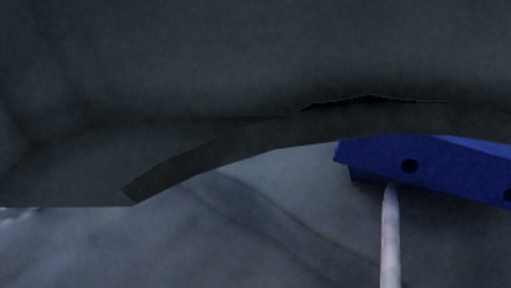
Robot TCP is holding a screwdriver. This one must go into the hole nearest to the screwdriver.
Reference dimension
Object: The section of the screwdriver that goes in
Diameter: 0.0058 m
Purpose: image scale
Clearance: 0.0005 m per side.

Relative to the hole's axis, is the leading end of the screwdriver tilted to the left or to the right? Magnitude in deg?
Left, 1 degree
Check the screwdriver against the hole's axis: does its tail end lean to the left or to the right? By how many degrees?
Right, 1 degree
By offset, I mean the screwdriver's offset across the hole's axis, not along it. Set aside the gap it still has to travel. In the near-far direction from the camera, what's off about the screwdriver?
It's too far from the camera.
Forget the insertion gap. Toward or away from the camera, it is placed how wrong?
Too far away from the camera
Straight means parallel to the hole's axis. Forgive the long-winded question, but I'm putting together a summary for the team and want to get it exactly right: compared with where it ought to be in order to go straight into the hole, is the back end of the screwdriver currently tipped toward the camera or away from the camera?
Toward
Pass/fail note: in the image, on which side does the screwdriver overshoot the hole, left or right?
Left
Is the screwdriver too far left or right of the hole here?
left
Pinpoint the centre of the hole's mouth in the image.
x=409, y=166
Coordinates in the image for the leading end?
x=390, y=183
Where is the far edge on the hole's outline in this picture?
x=409, y=173
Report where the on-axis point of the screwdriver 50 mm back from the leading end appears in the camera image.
x=391, y=277
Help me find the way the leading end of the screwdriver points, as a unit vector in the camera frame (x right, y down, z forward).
[0.02, -0.54, 0.84]
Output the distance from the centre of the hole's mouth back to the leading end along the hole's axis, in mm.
7.5 mm
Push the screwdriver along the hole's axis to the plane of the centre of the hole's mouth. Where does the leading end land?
x=390, y=171
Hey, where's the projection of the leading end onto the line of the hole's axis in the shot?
x=410, y=177
